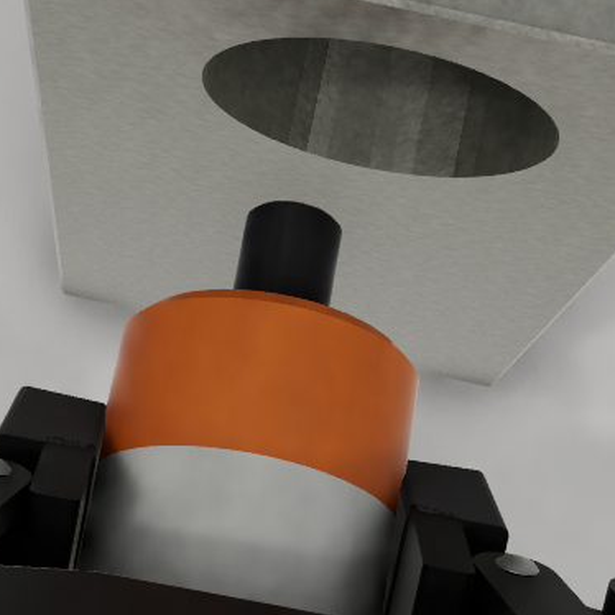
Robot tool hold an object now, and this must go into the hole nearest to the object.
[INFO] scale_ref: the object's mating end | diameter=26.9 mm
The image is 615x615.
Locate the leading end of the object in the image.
[295, 220]
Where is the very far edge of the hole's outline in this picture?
[364, 167]
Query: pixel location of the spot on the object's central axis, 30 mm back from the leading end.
[239, 525]
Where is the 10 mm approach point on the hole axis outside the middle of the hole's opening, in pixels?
[356, 216]
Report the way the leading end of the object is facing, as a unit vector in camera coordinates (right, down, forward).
[0.18, -0.89, 0.41]
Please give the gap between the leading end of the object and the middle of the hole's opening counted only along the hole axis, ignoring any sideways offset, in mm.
9 mm
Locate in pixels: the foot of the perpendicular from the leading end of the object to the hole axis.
[358, 207]
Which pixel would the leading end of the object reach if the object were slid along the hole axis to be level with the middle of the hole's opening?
[314, 129]
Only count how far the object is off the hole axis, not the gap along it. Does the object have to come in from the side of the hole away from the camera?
Yes
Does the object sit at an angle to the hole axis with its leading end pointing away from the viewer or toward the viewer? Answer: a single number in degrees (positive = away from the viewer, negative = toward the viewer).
10
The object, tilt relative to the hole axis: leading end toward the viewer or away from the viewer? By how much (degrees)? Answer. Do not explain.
away, 10°
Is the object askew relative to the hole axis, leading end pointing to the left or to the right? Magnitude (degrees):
left, 2°
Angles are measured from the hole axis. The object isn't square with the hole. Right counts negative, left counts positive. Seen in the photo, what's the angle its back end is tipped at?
-2°
